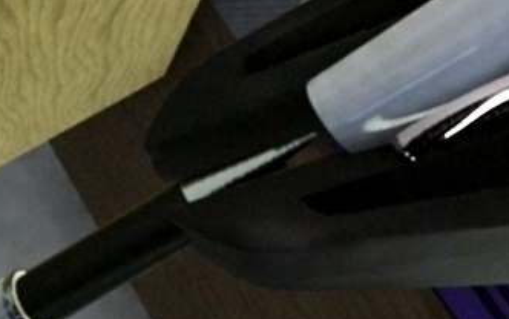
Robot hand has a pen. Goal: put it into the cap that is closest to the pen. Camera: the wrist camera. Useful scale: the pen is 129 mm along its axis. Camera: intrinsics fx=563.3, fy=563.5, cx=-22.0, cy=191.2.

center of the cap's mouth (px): (340, 119)
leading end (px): (317, 133)
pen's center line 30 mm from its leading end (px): (71, 279)
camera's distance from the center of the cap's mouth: 6.2 cm
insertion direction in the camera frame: [0.52, -0.48, -0.71]
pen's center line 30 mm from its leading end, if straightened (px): (102, 259)
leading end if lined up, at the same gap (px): (319, 132)
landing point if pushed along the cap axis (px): (338, 121)
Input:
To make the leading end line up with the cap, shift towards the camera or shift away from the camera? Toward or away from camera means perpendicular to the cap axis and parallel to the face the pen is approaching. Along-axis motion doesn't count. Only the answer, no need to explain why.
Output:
away
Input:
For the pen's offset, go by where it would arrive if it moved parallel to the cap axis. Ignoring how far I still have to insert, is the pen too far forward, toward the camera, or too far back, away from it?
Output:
It's too far forward.
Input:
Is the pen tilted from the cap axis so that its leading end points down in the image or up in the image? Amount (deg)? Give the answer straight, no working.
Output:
up, 0.4 deg
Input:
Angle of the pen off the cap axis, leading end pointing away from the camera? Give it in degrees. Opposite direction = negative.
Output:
16.3
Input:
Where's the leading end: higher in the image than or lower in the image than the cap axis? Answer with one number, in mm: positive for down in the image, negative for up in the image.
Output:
0.0
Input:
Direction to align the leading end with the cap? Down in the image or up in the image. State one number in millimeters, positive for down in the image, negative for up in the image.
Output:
0.0
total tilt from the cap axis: 16.3 deg
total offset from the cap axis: 0.7 mm
